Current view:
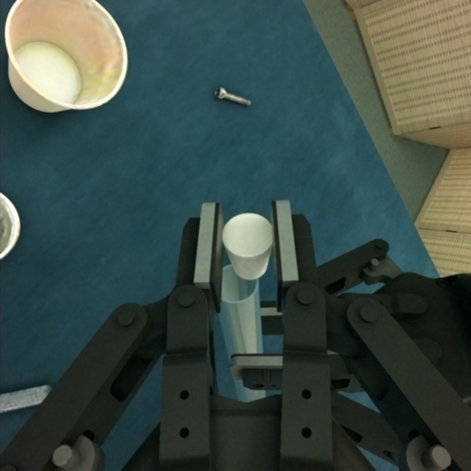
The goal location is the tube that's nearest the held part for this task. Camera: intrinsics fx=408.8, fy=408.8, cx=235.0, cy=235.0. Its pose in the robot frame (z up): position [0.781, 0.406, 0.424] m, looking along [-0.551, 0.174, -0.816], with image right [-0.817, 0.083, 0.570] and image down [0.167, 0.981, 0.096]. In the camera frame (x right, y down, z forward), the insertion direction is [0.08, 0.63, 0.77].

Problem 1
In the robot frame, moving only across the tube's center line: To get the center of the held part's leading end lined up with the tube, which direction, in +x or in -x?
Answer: +x

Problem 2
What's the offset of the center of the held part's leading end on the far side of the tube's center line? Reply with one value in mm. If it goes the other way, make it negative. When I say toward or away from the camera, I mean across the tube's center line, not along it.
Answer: 4.7

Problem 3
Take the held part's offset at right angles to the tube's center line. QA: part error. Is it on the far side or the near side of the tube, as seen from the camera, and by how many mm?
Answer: Far side, 4.7 mm

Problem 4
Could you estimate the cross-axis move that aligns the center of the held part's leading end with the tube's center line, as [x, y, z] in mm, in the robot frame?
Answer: [8.2, 3.3, -1.2]

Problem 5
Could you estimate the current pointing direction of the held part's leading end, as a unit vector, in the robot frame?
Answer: [-0.43, 0.68, -0.60]

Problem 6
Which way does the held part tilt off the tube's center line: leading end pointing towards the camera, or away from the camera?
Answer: away

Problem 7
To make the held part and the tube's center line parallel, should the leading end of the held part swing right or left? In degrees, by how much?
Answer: 0°

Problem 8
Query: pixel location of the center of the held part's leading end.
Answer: (250, 265)

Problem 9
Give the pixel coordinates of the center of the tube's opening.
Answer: (235, 282)

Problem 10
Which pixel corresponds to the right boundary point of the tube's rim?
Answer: (255, 279)

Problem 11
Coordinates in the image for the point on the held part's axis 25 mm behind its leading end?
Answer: (248, 235)

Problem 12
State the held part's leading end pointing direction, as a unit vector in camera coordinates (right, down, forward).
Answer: [0.06, 0.53, 0.84]

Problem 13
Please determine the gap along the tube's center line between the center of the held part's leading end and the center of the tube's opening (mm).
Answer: 5.2 mm
